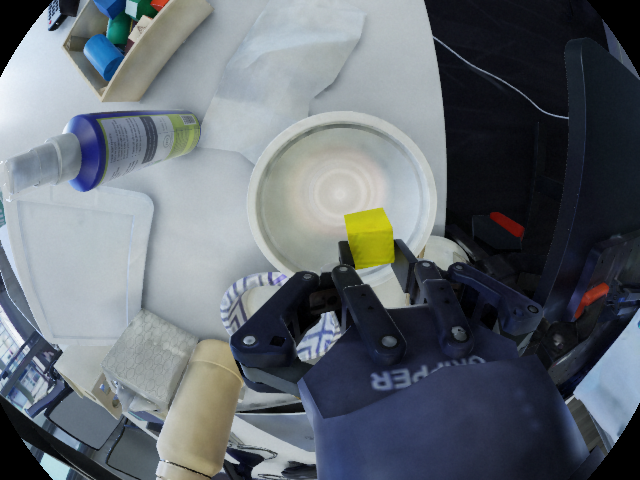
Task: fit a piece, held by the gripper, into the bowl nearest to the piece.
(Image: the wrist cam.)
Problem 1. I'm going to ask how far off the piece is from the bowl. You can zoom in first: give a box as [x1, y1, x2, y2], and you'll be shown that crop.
[140, 30, 510, 400]
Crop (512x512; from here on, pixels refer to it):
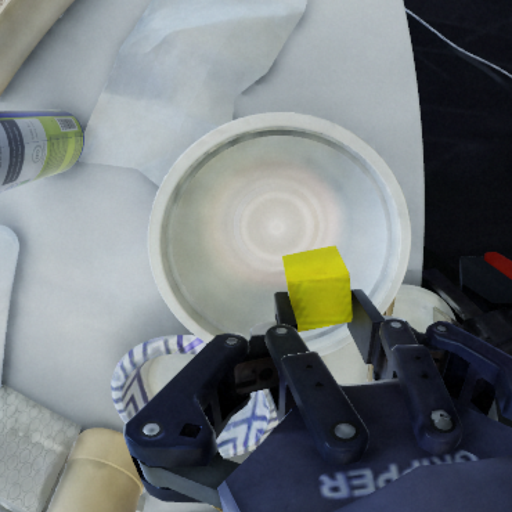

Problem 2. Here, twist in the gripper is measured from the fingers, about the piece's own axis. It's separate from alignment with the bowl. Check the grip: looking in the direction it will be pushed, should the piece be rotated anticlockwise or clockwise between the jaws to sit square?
It should be rotated clockwise between the jaws.

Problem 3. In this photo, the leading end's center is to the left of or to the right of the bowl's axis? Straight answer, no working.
Right

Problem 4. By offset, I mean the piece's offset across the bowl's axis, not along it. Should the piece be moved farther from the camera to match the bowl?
No

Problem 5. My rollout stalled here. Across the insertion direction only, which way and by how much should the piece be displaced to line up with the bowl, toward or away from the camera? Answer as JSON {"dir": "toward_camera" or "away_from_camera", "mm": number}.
{"dir": "toward_camera", "mm": 11.9}

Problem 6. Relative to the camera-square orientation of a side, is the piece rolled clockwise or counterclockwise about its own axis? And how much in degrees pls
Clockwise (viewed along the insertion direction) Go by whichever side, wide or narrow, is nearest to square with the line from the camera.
Clockwise, 7°

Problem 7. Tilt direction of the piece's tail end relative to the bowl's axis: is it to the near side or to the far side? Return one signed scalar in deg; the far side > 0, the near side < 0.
+7

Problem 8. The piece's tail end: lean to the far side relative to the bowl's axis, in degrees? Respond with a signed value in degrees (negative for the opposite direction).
+7

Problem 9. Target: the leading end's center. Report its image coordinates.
(312, 273)

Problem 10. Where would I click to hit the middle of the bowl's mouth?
(283, 252)

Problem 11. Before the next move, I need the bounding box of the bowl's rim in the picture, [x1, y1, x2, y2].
[161, 127, 398, 351]

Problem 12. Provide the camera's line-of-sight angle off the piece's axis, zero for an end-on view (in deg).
32°

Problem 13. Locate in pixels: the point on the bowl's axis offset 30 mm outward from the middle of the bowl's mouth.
(288, 273)

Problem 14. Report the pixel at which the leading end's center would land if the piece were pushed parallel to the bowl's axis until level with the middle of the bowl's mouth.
(309, 264)

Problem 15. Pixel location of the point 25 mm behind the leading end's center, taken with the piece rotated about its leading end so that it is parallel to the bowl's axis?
(320, 294)

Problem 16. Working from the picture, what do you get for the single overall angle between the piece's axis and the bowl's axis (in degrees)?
7°
